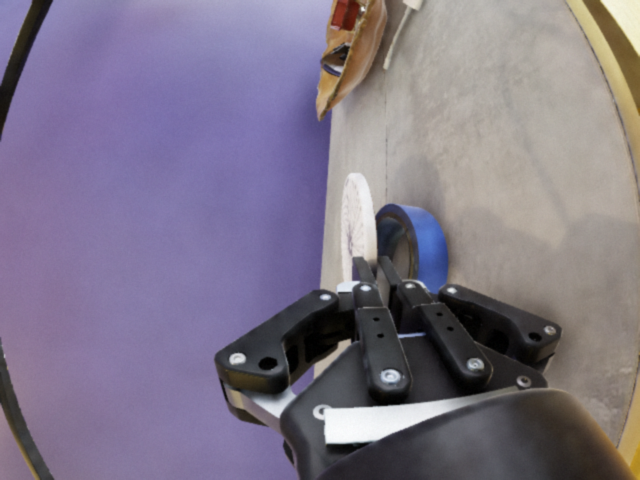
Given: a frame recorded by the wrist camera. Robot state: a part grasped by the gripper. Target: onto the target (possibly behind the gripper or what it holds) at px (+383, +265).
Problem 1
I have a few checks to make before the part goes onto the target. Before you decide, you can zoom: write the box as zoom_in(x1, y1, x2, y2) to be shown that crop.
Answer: zoom_in(210, 110, 520, 420)
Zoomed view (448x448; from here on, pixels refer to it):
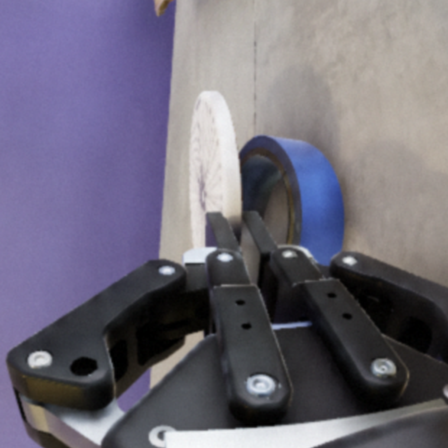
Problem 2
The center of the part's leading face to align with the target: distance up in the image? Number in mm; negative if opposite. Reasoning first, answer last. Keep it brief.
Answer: Leading end at [218, 195], target at [250, 224]
Gap along the axis ≈ 22.1 mm
Pushed straight on, it lands at [256, 199]
Its miss has a component of 25.7 px up in the image
Scale that way ≈ 1.92 px/mm
Offset = 25.7 / 1.92 = 13.4 mm
=> -13.4
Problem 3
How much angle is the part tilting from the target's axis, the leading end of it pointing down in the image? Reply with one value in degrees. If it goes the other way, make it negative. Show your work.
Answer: Leading end at [218, 195]
10 mm back along its center line: [198, 196]
If it were straight, that would be at [199, 193]
The difference has a component of 2.7 px down in the image
At about 2.03 px/mm, that's 2.7 / 2.03 = 1.3 mm
Its back end leans asin(1.3 / 10) = 7° that way, so its leading end points up in the image
=> -7
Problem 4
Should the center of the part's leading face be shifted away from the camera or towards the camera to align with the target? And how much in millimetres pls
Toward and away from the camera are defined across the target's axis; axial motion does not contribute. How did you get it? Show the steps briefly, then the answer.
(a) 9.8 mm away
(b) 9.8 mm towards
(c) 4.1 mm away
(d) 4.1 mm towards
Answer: Leading end at [218, 195], target at [250, 224]
Gap along the axis ≈ 22.1 mm
Pushed straight on, it lands at [256, 199]
Its miss has a component of 3.6 px towards the camera
Scale that way ≈ 0.88 px/mm
Offset = 3.6 / 0.88 = 4.1 mm
=> c
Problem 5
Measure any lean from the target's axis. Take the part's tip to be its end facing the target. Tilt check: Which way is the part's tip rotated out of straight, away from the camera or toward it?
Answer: The tip is rotated 12° toward the camera.
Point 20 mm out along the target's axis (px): [216, 222]
